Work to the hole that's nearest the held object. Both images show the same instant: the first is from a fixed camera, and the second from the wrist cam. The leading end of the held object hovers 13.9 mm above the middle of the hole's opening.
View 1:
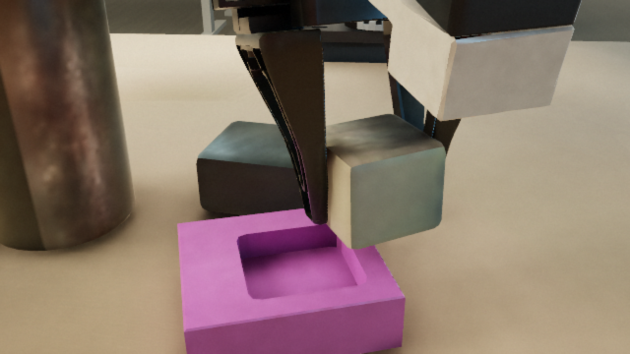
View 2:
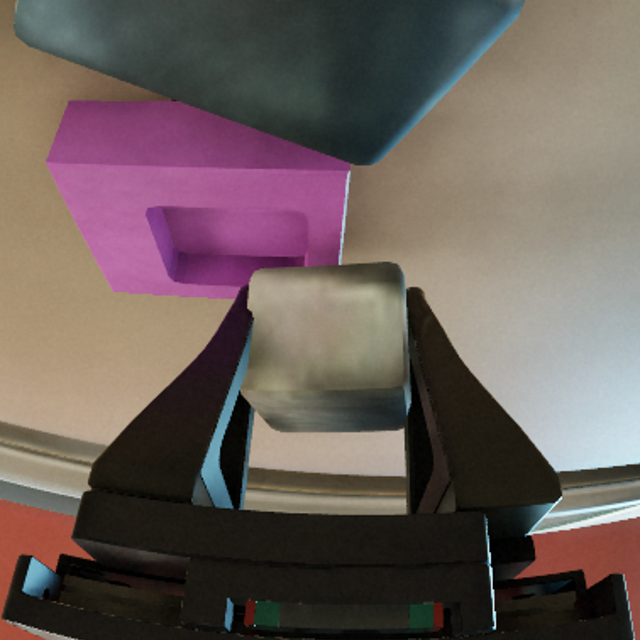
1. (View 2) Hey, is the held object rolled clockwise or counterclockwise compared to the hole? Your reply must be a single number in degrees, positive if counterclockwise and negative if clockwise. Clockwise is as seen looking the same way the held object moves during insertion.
10
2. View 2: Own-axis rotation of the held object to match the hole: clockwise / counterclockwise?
clockwise
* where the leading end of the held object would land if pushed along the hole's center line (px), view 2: [334, 253]
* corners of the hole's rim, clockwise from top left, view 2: [142, 205], [308, 210], [307, 288], [171, 283]
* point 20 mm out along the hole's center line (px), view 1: [297, 214]
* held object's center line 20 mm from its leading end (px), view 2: [332, 362]
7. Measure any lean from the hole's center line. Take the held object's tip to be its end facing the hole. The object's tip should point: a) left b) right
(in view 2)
a
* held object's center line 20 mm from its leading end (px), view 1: [373, 172]
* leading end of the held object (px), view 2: [334, 296]
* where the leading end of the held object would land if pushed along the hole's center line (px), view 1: [371, 247]
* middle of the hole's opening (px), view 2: [231, 251]
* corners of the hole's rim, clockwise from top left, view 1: [235, 235], [338, 222], [370, 283], [249, 301]
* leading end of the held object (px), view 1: [372, 217]
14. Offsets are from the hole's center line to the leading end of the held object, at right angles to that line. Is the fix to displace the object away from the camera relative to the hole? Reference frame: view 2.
Yes
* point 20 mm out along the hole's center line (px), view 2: [225, 312]
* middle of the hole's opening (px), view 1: [298, 258]
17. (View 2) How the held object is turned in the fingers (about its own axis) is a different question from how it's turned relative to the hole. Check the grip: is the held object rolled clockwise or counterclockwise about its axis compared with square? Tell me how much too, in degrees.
8 degrees counterclockwise
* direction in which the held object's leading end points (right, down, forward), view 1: [0.03, 0.90, 0.44]
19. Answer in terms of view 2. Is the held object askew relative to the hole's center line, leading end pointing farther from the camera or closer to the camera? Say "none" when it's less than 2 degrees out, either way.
none
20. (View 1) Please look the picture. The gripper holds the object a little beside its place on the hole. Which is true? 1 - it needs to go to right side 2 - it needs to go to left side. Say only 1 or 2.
2
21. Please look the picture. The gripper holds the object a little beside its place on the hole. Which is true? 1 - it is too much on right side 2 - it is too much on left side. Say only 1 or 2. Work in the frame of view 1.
1
